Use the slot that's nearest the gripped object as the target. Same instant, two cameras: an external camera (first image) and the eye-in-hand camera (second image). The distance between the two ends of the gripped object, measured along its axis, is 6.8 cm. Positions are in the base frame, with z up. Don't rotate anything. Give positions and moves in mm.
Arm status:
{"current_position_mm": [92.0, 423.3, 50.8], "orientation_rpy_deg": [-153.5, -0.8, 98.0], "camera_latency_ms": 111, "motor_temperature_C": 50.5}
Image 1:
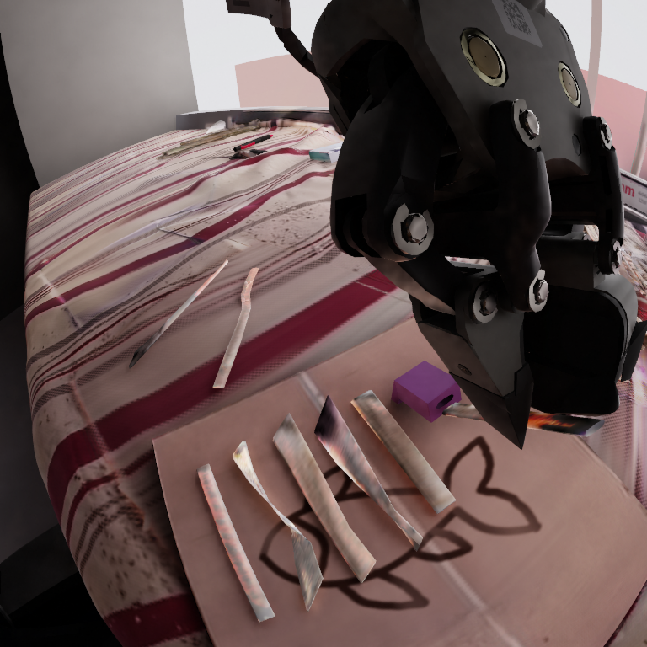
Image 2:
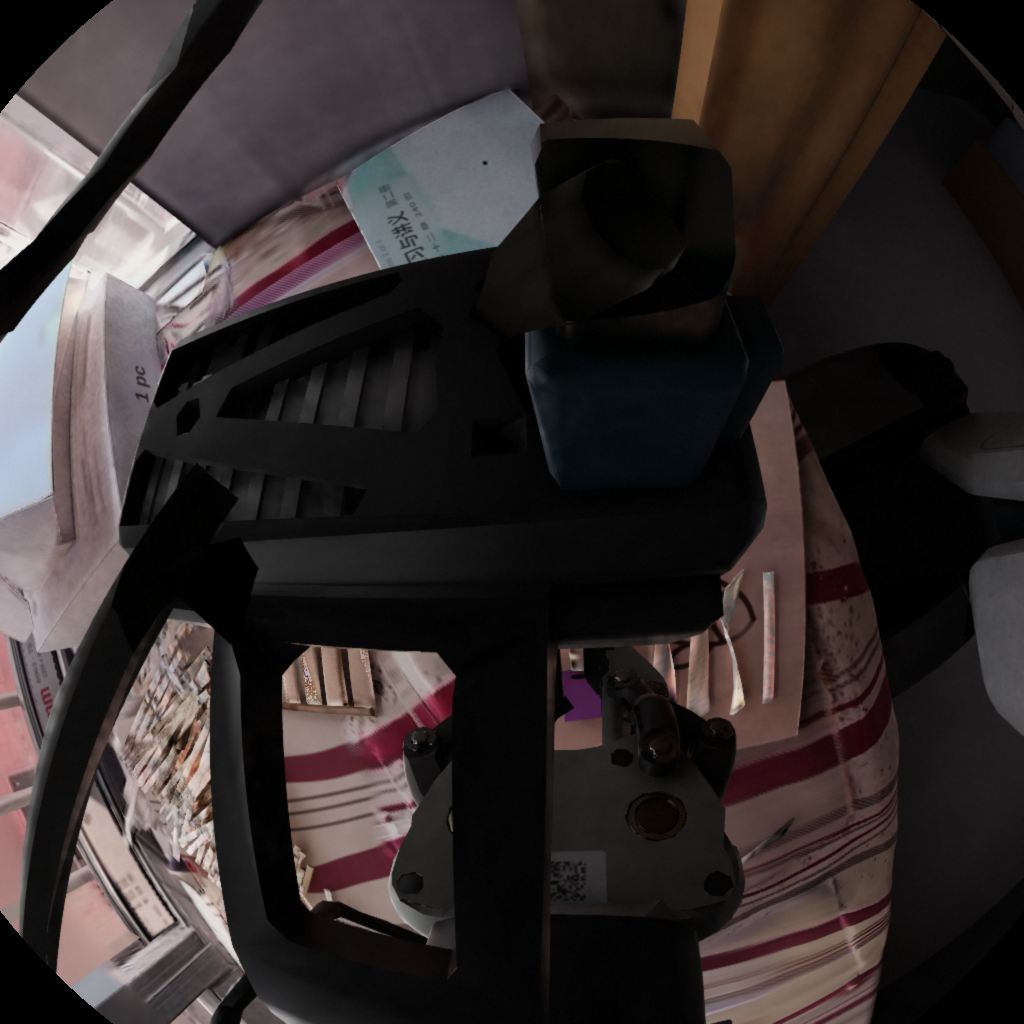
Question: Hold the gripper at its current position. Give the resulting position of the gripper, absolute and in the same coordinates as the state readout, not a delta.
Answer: [92.0, 423.3, 50.8]
